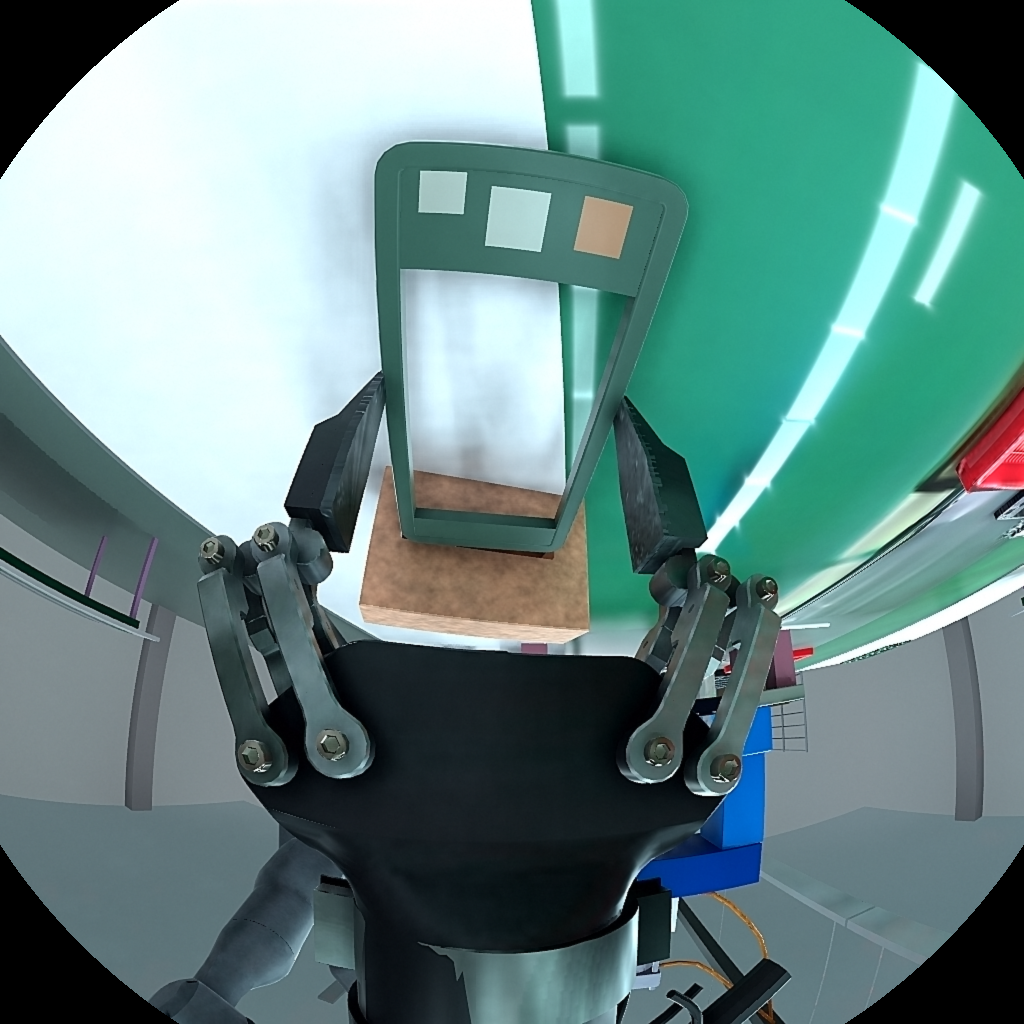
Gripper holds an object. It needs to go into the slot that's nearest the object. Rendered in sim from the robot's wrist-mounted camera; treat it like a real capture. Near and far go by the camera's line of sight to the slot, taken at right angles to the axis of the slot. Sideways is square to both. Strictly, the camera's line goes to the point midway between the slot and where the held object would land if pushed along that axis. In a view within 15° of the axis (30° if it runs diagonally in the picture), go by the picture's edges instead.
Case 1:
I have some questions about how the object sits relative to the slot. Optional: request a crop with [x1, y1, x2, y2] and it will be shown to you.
[230, 210, 860, 840]
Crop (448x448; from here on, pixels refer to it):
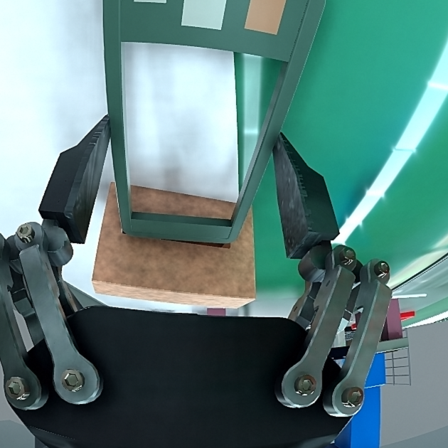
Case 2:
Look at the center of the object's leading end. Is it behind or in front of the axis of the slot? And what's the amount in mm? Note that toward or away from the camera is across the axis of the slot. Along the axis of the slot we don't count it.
3.5 mm in front
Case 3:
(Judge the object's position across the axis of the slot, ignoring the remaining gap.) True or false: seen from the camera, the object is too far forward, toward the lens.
True
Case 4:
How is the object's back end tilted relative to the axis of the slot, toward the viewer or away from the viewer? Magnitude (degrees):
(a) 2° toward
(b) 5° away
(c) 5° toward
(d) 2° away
b
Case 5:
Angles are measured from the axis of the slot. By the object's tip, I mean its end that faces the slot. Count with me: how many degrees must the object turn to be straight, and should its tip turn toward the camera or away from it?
5 degrees, away from the camera.
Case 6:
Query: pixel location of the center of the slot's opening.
(177, 235)
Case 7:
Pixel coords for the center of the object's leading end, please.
(179, 236)
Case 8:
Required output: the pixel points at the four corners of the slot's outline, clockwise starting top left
(122, 221), (230, 237), (230, 248), (120, 233)
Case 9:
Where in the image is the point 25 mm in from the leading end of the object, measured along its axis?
(182, 214)
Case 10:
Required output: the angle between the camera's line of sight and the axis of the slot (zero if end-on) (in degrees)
26
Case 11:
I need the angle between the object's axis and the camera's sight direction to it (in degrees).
33
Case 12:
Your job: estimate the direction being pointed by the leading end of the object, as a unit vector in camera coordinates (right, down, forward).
[-0.13, 0.60, 0.79]
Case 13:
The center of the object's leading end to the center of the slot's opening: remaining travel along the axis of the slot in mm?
6.7 mm
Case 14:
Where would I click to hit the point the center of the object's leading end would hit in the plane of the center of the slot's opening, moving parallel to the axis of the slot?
(177, 240)
